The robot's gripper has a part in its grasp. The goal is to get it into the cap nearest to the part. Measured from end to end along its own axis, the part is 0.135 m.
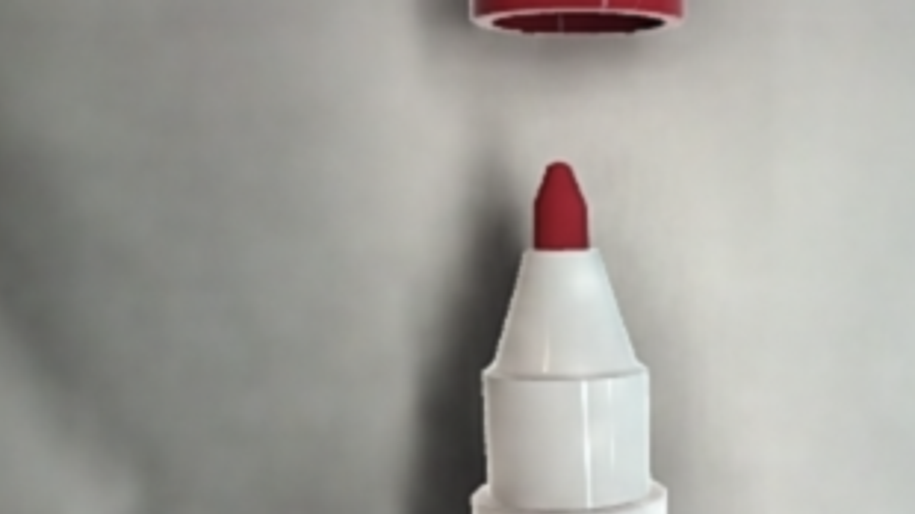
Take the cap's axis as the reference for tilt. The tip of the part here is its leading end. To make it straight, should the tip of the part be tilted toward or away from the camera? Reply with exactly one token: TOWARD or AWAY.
TOWARD
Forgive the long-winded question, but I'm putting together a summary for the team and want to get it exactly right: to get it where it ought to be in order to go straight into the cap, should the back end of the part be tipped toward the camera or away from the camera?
Away
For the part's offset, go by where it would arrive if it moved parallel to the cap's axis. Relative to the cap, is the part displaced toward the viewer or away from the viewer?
Toward the viewer
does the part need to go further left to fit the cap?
no
